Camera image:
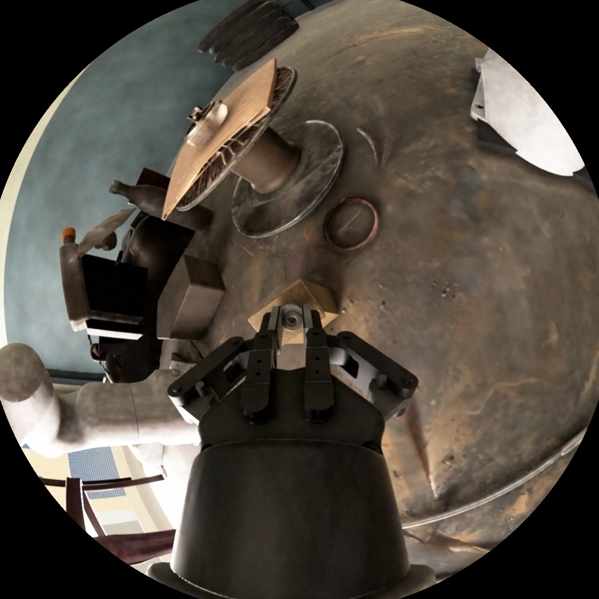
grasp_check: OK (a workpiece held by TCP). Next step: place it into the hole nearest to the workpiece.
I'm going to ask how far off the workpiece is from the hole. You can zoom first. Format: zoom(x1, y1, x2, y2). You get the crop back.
zoom(250, 270, 350, 370)
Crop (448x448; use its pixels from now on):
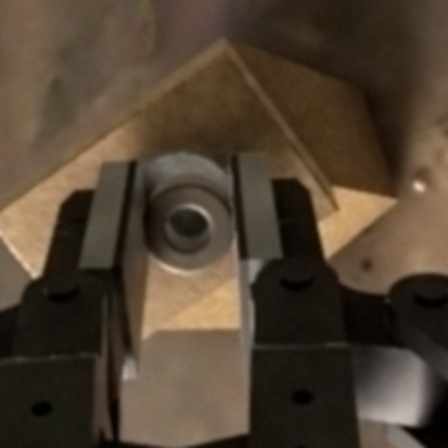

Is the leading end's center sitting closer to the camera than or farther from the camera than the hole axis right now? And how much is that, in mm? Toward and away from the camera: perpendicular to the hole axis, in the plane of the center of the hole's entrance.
0.2 mm farther

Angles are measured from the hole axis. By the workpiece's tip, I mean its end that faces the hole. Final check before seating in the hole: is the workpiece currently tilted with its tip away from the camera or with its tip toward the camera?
It is tilted with its tip 7° away from the camera.

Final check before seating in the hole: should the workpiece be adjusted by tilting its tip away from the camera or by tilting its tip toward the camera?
It should be adjusted by tilting its tip 7° toward the camera.

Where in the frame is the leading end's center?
(189, 216)

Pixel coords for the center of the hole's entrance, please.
(182, 207)

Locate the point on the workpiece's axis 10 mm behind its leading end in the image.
(187, 228)

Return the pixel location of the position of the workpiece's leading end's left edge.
(145, 212)

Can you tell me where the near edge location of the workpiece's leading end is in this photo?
(193, 173)

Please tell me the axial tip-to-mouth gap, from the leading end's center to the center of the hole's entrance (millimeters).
4.4

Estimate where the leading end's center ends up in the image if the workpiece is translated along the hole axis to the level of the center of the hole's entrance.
(190, 209)
